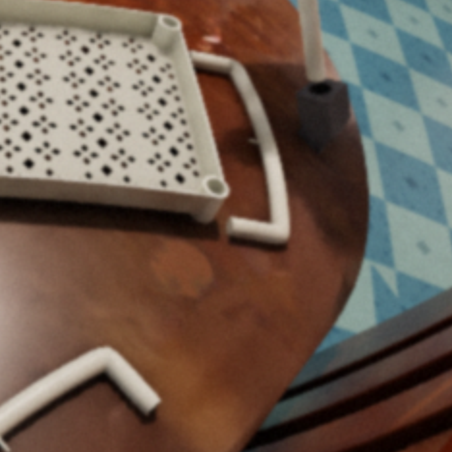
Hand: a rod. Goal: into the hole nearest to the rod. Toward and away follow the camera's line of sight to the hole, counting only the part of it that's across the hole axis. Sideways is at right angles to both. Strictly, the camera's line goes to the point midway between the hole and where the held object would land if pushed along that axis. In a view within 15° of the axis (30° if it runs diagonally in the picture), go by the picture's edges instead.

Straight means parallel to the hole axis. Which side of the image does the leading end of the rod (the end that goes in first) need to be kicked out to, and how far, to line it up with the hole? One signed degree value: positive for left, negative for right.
-4°
